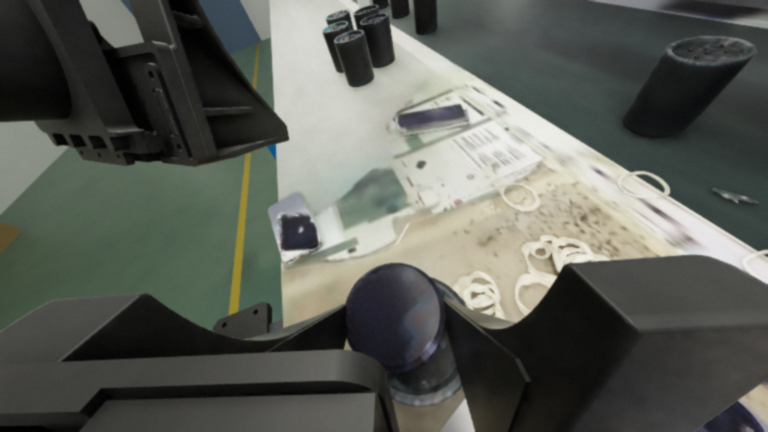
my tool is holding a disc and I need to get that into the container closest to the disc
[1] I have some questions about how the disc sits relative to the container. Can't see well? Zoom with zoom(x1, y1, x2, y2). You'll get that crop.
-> zoom(250, 172, 510, 432)
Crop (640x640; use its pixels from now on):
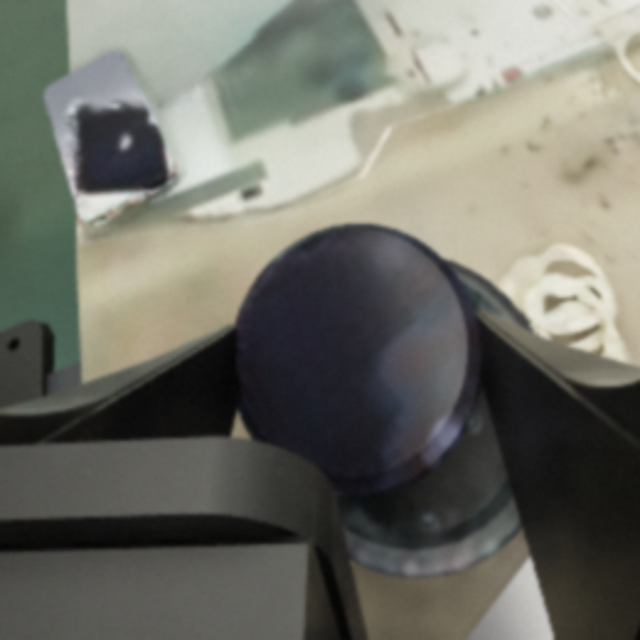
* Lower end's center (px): x=358, y=352
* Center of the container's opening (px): x=402, y=390
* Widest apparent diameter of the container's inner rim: 281 px
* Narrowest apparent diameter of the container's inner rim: 252 px
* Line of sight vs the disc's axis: 17°
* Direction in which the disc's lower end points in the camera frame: [0.23, 0.57, 0.79]
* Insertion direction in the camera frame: [0.22, 0.59, 0.78]
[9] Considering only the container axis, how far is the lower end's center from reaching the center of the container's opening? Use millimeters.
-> Unclear from nearly end-on: roughly 7 to 23 mm. A look from the side would settle it.
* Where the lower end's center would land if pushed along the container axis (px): x=364, y=361
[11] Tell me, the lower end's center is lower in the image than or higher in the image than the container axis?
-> Higher
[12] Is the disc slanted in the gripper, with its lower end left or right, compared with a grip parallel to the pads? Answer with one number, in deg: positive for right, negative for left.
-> 6
